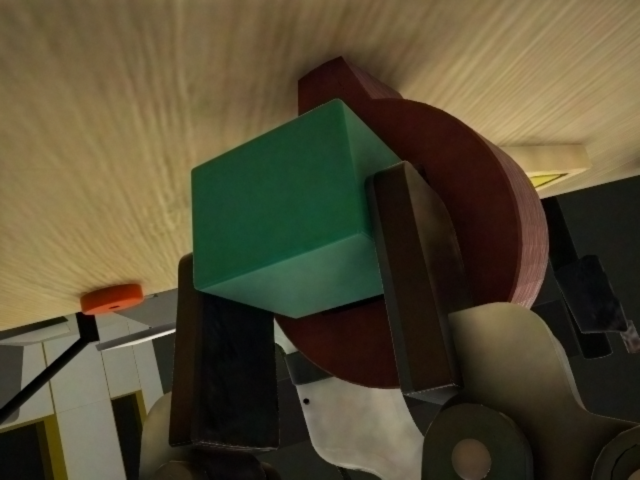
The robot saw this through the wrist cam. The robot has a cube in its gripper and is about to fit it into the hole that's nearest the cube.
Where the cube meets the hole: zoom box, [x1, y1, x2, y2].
[160, 0, 530, 370]
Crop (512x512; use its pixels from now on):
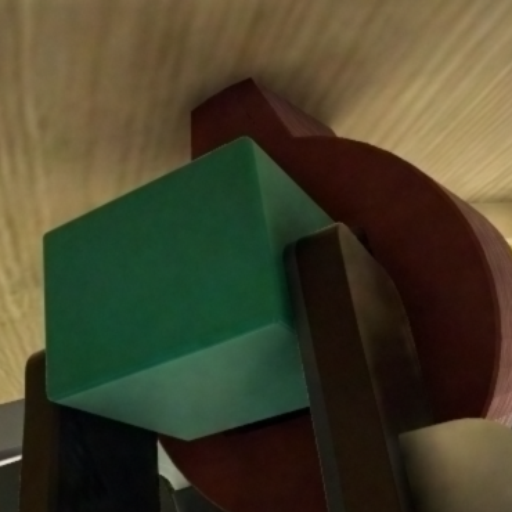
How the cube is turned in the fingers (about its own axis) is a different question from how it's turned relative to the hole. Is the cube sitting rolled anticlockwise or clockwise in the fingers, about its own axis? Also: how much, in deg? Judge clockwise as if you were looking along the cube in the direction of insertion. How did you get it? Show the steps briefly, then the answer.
Across its leading end, its midline runs from (256, 271) to (278, 417)
Square in the fingers, that would run from (255, 271) to (279, 416)
So it's rolled about 1° clockwise
So: 1° clockwise
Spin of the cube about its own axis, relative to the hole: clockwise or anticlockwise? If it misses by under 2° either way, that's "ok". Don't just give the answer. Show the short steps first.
Across its leading end, its midline runs from (256, 271) to (278, 417)
Matched to the hole, that would run from (255, 271) to (279, 416)
So it's rolled about 0°
So: ok
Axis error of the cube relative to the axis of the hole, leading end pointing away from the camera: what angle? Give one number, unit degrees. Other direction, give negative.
-2
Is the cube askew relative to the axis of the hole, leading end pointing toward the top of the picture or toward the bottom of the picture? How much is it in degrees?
16° down
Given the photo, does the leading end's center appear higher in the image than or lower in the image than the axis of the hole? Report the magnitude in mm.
0.8 mm lower
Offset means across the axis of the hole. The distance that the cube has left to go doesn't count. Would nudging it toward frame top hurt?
No
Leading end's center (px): (266, 341)
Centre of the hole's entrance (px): (290, 336)
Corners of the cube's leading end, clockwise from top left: (172, 304), (350, 234), (384, 386), (186, 443)
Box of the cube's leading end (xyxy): [172, 234, 384, 443]
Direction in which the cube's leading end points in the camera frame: [0.52, 0.28, 0.80]
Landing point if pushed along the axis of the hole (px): (290, 341)
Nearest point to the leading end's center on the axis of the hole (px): (266, 336)
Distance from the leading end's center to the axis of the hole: 0.8 mm
